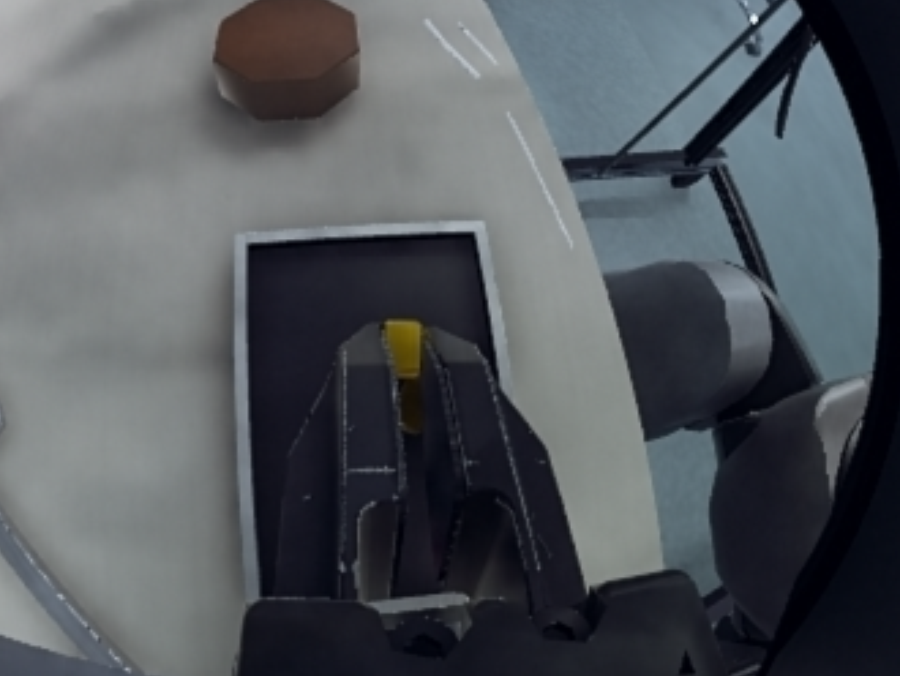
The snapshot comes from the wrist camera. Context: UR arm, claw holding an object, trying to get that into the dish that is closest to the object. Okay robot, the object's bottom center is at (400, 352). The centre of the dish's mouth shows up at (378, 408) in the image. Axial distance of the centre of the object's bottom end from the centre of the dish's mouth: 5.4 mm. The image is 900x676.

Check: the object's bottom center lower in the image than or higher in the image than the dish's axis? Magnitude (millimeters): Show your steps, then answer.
Bottom at (400, 352), dish at (378, 408)
Gap along the axis ≈ 5.4 mm
Pushed straight in, it lands at (397, 358)
Its miss has a component of 49.7 px up in the image
Scale that way ≈ 4.35 px/mm
Offset = 49.7 / 4.35 = 11.4 mm
Answer: 11.4 mm higher
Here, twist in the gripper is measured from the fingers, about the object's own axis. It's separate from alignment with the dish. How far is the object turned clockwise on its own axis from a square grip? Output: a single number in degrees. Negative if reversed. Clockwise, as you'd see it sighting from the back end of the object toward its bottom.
0
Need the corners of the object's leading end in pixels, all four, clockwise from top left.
(381, 328), (417, 327), (419, 377), (382, 378)
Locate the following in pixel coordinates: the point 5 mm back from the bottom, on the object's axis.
(402, 348)
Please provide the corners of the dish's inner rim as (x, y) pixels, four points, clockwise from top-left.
(245, 242), (475, 229), (520, 582), (258, 608)
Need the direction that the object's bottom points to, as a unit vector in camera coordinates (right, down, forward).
[0.04, 0.20, 0.98]
